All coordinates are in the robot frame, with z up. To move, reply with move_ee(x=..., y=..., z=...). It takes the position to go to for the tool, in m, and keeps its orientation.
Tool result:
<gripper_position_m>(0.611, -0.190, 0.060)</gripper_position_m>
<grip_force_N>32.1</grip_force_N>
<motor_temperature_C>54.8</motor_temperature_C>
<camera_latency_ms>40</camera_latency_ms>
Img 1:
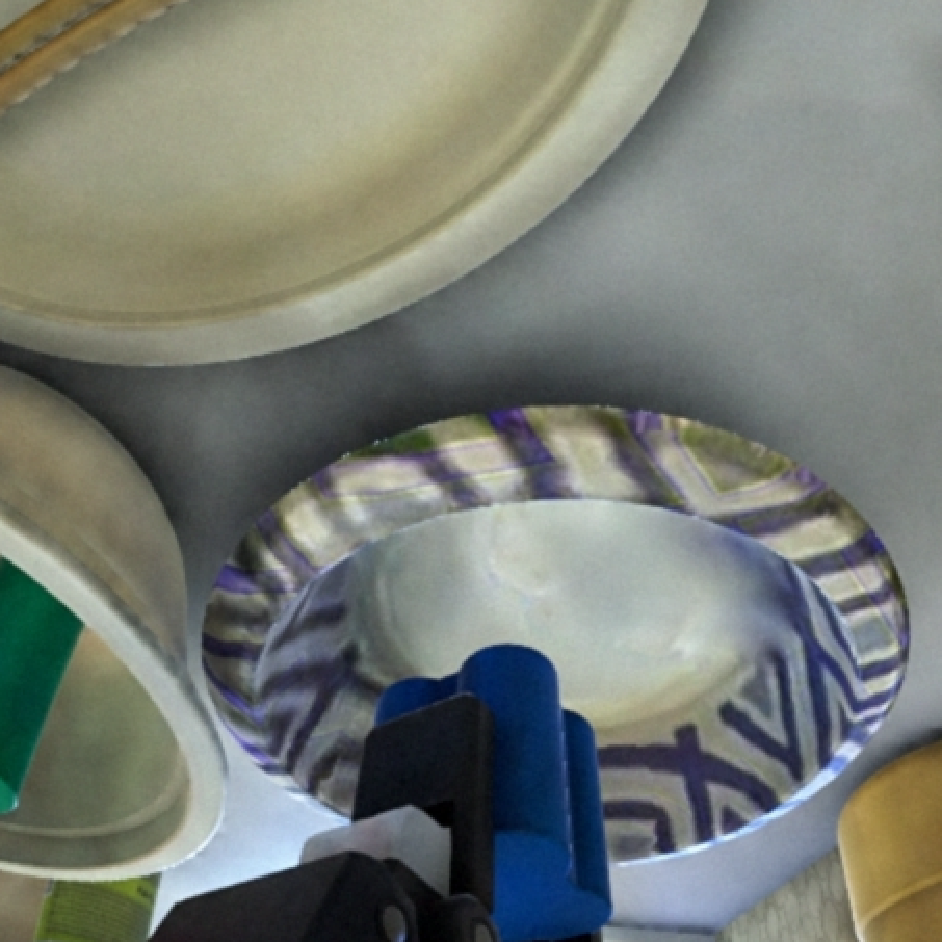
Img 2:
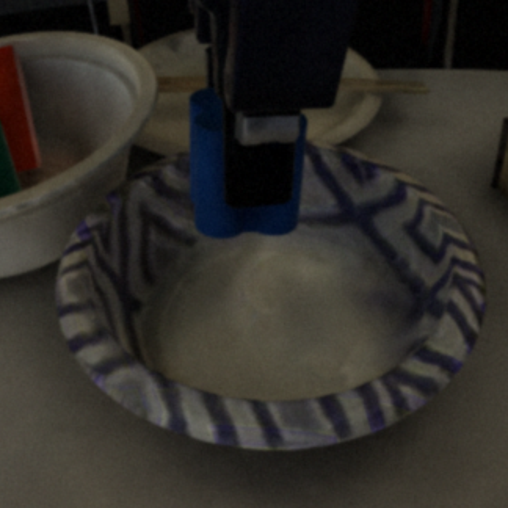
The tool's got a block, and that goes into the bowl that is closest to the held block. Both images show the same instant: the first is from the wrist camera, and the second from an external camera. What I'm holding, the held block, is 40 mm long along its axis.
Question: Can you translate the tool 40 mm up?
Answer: move_ee(x=0.611, y=-0.190, z=0.100)
